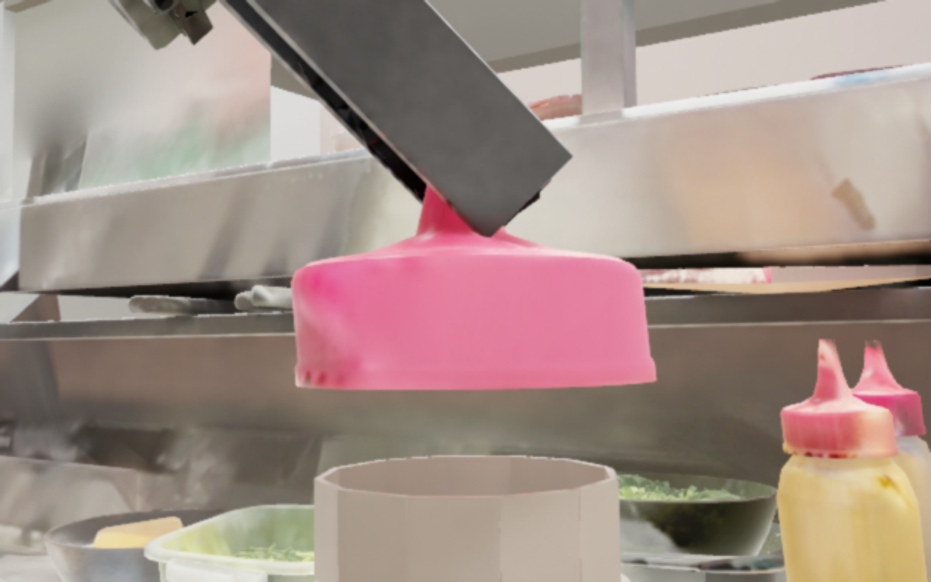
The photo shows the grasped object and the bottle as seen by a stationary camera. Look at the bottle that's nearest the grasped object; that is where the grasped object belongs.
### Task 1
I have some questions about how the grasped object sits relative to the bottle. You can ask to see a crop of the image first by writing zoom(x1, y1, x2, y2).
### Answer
zoom(240, 22, 800, 582)
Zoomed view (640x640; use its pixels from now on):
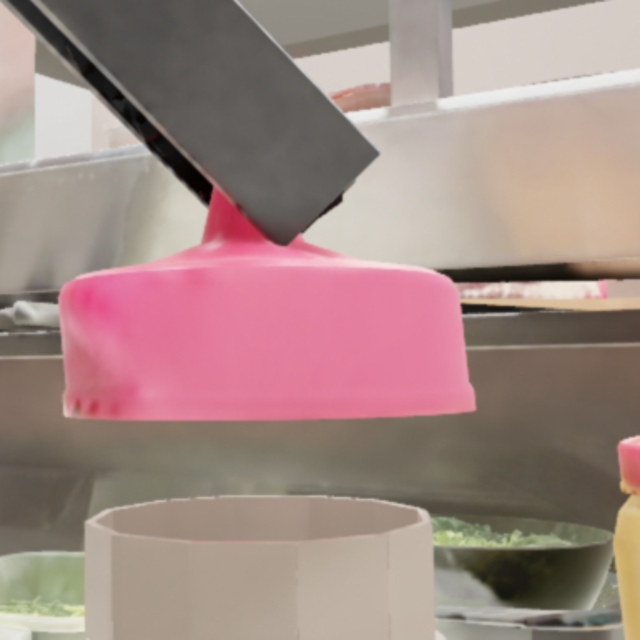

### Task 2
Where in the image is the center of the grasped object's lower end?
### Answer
[269, 411]

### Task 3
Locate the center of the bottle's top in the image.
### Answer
[259, 515]

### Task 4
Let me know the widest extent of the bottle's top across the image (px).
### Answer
345 px

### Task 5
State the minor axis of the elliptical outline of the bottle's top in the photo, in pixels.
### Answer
48 px

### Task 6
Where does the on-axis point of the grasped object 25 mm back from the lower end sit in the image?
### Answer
[266, 246]

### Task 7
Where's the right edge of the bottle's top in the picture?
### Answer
[431, 513]

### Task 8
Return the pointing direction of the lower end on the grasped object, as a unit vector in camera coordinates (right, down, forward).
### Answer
[0.02, 1.00, -0.06]

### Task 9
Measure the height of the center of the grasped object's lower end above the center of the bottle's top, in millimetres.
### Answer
16.8 mm

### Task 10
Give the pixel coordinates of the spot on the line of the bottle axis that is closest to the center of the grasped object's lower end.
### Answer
[258, 408]

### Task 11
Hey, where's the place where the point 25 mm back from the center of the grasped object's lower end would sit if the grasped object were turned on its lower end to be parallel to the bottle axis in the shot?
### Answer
[267, 246]

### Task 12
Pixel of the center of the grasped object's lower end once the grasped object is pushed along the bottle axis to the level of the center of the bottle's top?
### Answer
[270, 524]

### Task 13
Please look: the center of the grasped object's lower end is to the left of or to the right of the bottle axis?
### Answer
Right

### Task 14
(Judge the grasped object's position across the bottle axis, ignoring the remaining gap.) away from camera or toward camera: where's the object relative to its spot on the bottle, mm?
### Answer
toward camera, 9.8 mm

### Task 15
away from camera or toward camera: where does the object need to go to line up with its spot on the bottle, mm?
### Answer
away from camera, 9.8 mm

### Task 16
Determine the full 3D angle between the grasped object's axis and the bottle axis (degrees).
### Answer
0 deg
